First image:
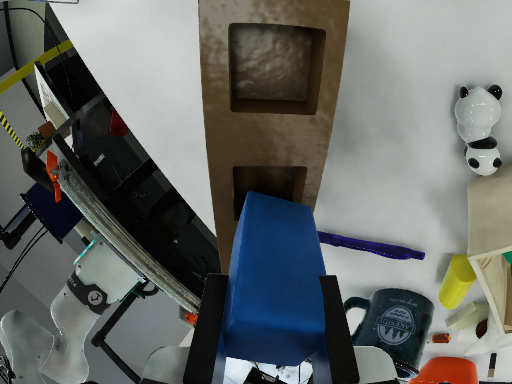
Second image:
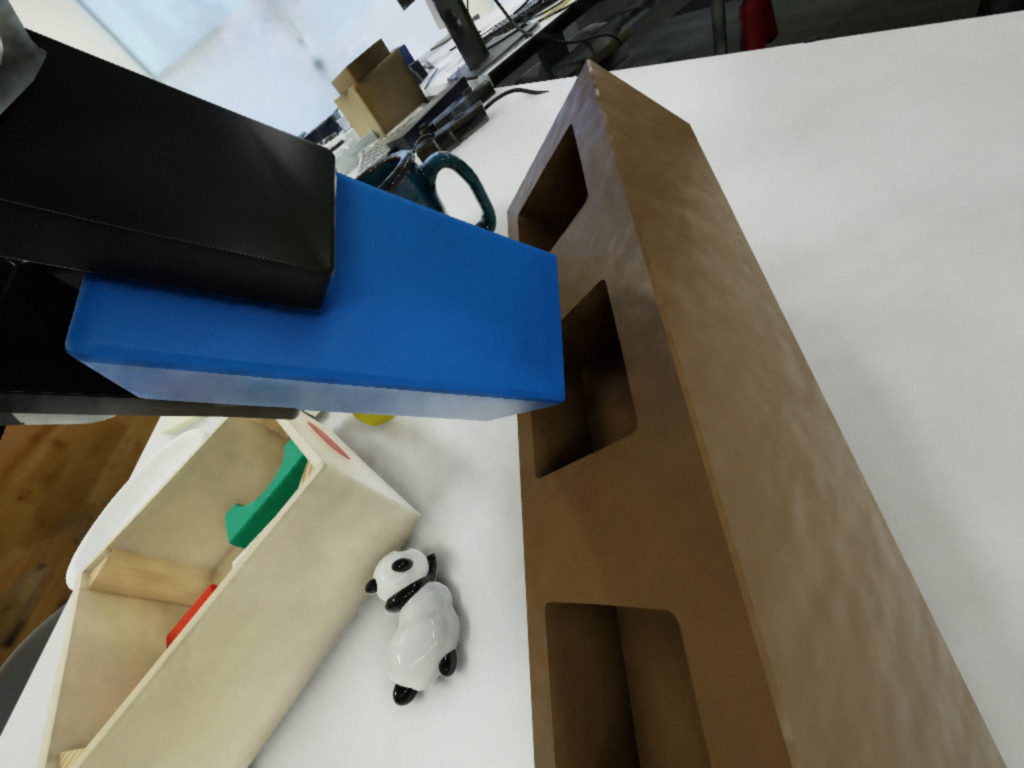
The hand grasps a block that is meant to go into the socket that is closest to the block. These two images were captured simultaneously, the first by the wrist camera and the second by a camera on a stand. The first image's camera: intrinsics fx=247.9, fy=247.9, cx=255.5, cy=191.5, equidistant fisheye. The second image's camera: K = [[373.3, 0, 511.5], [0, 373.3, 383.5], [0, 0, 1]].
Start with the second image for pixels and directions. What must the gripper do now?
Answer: Swing the block's back end 3° up in the image and 9° away from the camera, pivoting on its leading end. Turn it 14° counterclockwise, as seen from its back end. Move the block 5.6 mm down in the image and 5.0 mm towards the camera. Then push it straight in.
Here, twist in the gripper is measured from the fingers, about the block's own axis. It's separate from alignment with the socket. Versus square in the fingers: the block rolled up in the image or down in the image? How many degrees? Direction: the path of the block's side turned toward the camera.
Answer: down, 15°
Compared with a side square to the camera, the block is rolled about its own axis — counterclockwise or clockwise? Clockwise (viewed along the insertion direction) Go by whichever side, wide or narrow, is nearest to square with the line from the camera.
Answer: counterclockwise
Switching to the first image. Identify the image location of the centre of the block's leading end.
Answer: [271, 224]
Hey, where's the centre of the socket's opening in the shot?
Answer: [268, 196]
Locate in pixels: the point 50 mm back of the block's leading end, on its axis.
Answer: [272, 321]
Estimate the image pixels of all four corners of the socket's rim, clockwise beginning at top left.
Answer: [230, 166], [308, 165], [297, 220], [233, 221]
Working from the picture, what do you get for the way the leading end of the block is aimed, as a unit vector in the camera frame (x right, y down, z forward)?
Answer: [0.04, -0.52, 0.85]
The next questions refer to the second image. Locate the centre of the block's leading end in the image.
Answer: [517, 345]
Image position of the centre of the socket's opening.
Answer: [568, 383]
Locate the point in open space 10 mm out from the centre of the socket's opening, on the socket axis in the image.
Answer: [528, 374]
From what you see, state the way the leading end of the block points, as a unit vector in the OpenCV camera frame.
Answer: [0.84, 0.10, 0.53]
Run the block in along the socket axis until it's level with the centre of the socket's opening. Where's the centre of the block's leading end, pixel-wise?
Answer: [562, 356]
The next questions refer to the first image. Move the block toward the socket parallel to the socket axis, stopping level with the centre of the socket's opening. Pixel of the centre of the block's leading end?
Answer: [268, 207]
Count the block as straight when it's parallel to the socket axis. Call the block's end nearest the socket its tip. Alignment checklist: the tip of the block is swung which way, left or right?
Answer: right
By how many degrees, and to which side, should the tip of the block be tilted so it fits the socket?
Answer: 4° to the left
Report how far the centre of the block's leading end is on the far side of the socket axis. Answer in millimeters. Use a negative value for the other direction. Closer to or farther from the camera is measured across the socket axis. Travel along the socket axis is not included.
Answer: 7.5
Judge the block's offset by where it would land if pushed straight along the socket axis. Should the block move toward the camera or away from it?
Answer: toward
